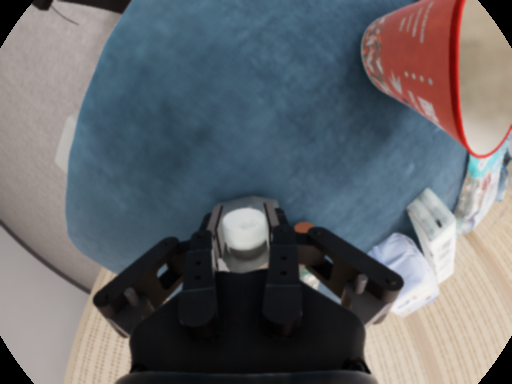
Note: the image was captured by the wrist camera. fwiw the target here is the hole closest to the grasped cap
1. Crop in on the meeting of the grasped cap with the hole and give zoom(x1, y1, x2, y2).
zoom(210, 200, 310, 300)
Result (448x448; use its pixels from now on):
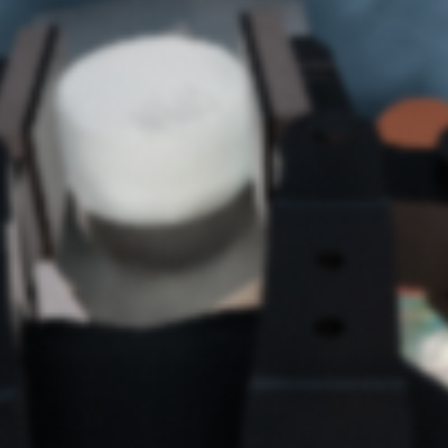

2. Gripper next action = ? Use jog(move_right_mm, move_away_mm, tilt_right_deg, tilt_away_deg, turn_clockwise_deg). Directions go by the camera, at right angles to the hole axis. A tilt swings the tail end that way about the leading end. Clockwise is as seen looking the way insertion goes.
jog(-0.2, -0.2, -8, -23, 0)
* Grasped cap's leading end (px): [160, 165]
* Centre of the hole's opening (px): [165, 188]
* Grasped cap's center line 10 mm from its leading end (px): [154, 115]
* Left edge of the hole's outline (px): [76, 213]
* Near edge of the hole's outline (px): [190, 269]
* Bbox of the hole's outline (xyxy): [74, 110, 258, 273]
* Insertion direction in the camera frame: [0.10, 0.67, 0.74]
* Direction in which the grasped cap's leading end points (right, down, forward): [0.07, 0.91, 0.40]
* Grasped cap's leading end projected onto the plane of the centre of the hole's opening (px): [166, 187]
